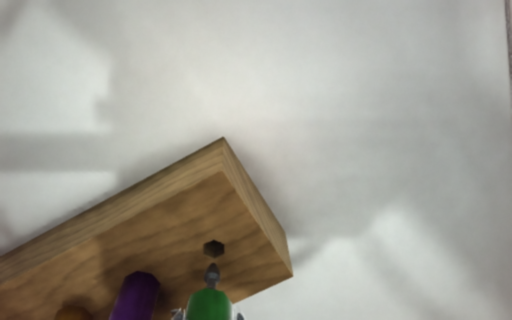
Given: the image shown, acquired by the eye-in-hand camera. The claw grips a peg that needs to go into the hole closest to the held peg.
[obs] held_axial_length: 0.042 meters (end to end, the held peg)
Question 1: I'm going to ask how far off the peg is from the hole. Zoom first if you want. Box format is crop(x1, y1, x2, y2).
crop(160, 190, 290, 320)
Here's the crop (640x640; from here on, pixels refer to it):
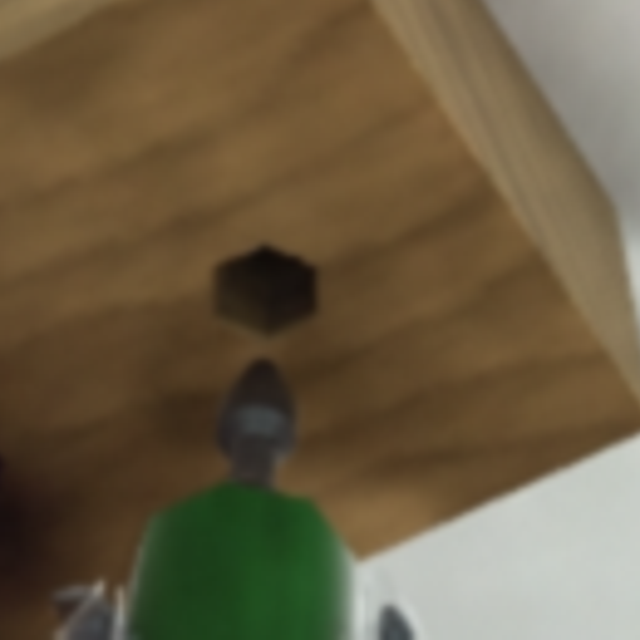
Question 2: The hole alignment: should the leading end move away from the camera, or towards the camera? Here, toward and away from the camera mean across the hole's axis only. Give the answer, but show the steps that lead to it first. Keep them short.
Leading end at [263, 367], hole at [265, 293]
Gap along the axis ≈ 4.1 mm
Pushed straight in, it lands at [265, 323]
Its miss has a component of 30.1 px away from the camera
Scale that way ≈ 13.2 px/mm
Offset = 30.1 / 13.2 = 2.3 mm
Answer: towards
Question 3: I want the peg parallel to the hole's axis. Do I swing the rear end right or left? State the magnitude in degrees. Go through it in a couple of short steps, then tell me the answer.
Leading end at [263, 367]
10 mm back along its center line: [251, 485]
If it were straight, that would be at [255, 485]
The difference has a component of 4.4 px left
At about 18.16 px/mm, that's 4.4 / 18.16 = 0.2 mm
Its rear end leans asin(0.2 / 10) = 1° that way, so its leading end points right
Answer: right, 1°
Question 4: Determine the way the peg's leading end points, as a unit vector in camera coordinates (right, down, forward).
[-0.03, -0.43, 0.90]
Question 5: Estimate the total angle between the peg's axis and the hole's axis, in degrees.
1°
